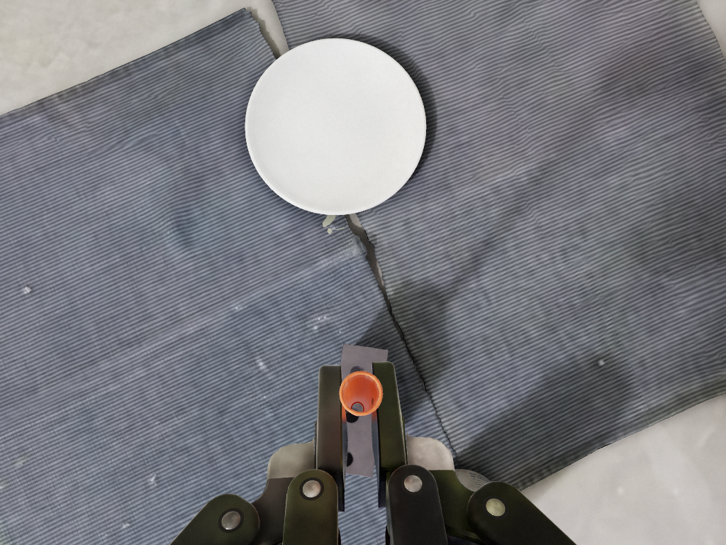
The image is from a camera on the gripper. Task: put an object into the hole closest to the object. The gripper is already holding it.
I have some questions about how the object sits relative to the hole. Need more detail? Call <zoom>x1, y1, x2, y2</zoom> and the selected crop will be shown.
<zoom>310, 370, 410, 470</zoom>
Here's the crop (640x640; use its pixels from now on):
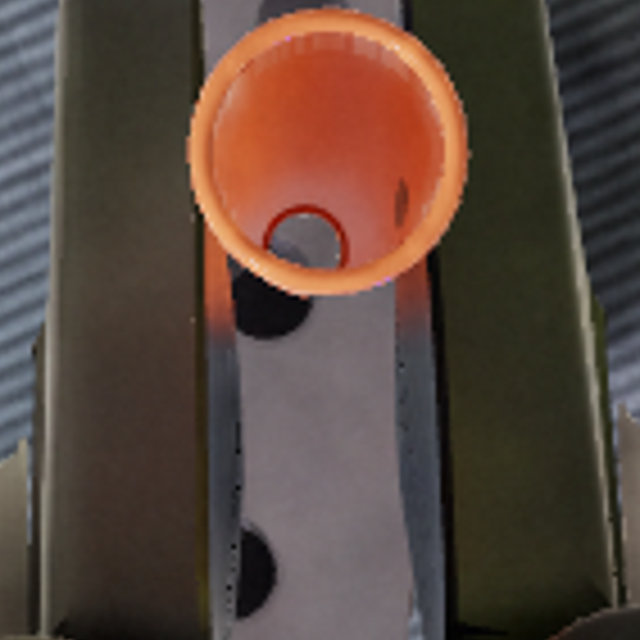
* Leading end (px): (304, 250)
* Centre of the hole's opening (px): (266, 288)
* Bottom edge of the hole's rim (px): (265, 339)
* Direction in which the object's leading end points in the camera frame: [-0.01, 0.26, 0.96]
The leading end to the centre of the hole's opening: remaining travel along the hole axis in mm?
Unclear from nearly end-on: about 0 to 16 mm. A side view would help.
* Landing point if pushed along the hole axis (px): (303, 260)
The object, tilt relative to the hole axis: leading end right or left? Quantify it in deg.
0 degrees
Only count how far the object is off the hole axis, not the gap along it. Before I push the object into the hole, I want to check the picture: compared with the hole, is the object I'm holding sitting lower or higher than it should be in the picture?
higher
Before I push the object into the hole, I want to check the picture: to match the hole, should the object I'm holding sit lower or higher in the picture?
lower
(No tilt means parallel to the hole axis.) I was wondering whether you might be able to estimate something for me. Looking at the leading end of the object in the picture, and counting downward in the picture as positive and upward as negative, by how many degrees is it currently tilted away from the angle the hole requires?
-6°
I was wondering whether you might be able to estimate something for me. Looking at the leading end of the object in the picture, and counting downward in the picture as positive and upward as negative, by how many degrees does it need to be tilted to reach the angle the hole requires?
+6°
